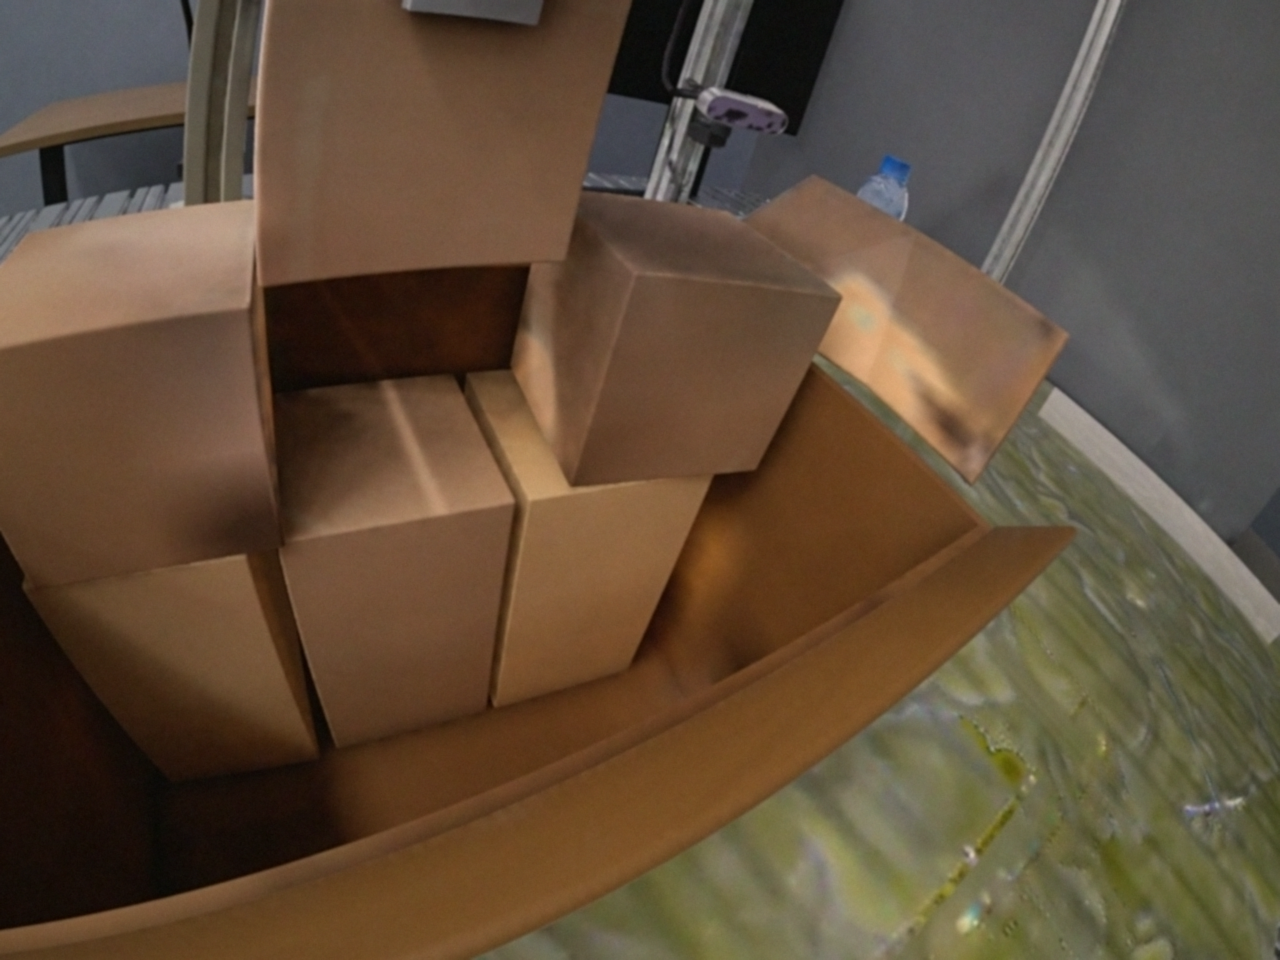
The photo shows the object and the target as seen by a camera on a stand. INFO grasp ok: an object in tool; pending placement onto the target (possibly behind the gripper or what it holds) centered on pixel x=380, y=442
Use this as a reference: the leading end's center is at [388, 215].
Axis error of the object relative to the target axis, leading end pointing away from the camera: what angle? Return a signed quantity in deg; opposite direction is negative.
1

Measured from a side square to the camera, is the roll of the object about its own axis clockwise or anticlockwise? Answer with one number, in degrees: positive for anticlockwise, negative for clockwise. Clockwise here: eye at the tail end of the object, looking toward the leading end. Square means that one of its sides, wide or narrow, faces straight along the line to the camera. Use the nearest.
13

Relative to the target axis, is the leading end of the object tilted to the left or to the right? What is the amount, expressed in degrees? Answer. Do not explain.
1 degree right

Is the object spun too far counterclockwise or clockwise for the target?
Counterclockwise

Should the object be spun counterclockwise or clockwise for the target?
Clockwise
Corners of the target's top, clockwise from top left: [270, 392], [454, 372], [518, 501], [283, 542]
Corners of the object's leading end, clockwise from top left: [254, 185], [470, 174], [567, 264], [258, 290]
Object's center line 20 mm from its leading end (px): [397, 119]
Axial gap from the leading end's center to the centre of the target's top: 58.5 mm
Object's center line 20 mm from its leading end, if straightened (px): [398, 118]
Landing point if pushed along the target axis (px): [379, 442]
